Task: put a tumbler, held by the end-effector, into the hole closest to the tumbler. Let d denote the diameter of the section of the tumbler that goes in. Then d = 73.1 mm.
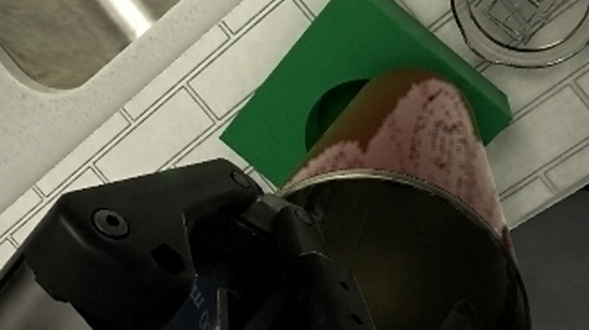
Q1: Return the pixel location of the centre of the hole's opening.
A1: (367, 141)
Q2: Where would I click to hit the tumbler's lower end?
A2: (411, 128)
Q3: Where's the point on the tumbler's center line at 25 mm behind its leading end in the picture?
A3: (407, 147)
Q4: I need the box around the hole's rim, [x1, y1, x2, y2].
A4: [305, 79, 432, 201]
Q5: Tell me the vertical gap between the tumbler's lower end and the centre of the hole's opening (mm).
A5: 8.2
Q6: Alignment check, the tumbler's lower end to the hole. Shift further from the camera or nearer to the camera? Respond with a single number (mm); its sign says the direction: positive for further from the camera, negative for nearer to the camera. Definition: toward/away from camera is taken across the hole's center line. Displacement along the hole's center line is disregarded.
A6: +19.6
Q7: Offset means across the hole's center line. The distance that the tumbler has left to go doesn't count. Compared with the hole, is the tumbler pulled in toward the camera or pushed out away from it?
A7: Pulled in
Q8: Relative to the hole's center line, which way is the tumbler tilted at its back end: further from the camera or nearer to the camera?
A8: Nearer
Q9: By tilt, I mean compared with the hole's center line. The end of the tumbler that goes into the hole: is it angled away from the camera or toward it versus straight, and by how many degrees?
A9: Away from the camera, 2°
